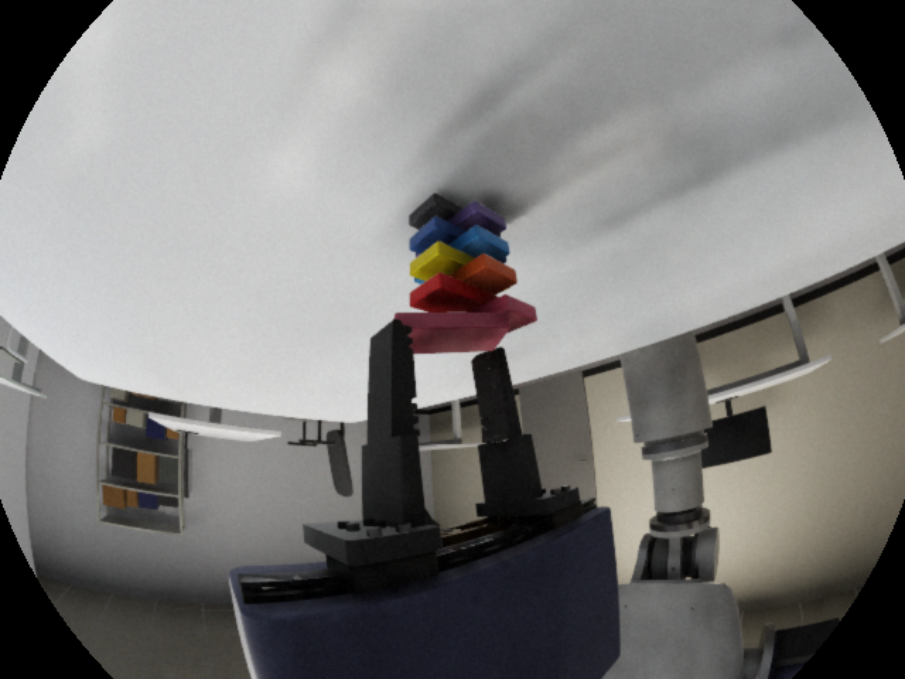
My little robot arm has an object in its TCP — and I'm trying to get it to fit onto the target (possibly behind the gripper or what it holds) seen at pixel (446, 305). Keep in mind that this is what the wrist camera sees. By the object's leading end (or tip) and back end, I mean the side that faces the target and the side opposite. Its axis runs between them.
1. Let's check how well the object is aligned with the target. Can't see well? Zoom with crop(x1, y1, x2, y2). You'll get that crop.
crop(360, 200, 570, 410)
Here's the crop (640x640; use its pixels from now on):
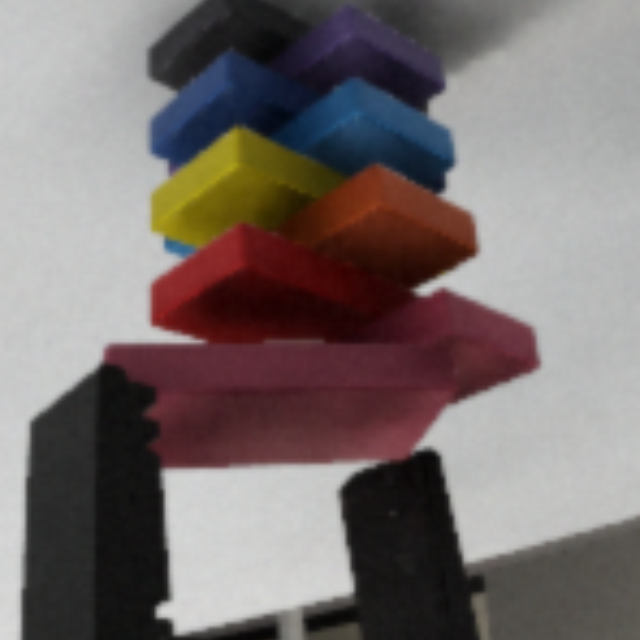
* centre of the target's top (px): (262, 321)
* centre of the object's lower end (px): (266, 384)
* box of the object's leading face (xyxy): [86, 340, 450, 428]
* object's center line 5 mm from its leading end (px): (273, 418)
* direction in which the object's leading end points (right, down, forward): [-0.18, -0.86, 0.47]
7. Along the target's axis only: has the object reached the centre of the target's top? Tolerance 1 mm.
no
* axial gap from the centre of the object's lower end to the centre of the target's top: 9.0 mm
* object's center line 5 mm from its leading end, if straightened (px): (268, 421)
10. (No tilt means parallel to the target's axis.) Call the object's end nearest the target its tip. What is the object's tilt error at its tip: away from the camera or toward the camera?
The tip is off by 8° away from the camera.
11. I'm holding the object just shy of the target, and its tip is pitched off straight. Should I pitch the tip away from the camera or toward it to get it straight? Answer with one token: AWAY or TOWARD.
TOWARD
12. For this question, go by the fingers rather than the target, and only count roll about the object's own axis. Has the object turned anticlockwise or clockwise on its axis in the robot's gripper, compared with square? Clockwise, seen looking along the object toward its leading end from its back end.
anticlockwise
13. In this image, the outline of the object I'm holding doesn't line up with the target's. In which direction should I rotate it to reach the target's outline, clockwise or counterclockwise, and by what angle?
Clockwise, 26°.
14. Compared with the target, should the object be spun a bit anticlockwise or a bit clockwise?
clockwise
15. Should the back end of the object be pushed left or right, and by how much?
Left, 7°
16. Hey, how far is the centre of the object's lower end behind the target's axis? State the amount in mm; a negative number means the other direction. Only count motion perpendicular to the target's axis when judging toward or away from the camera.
-0.4
